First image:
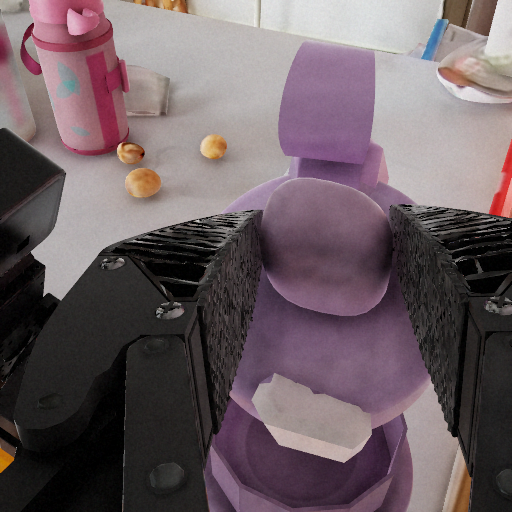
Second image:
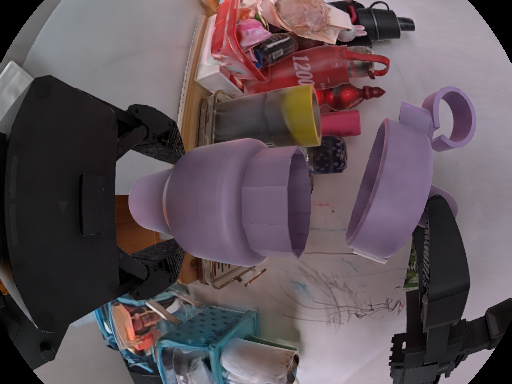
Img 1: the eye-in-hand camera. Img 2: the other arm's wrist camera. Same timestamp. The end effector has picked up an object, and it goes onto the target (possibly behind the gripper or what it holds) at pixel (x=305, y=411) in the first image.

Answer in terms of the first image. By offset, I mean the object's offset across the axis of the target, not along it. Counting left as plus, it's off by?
-0.8 mm

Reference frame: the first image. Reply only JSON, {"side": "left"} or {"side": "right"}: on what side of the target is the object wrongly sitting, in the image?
{"side": "right"}

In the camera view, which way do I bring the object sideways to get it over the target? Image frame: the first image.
To the left

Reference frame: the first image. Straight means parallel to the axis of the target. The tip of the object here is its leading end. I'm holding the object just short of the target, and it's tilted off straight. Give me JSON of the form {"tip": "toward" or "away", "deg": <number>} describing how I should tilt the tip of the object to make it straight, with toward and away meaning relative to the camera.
{"tip": "toward", "deg": 19}

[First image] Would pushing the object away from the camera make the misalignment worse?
Yes

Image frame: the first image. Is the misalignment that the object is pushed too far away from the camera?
Yes

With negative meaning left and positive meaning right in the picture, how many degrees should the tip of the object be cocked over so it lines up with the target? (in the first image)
-4°

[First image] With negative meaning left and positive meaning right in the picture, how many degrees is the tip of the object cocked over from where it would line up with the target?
4°
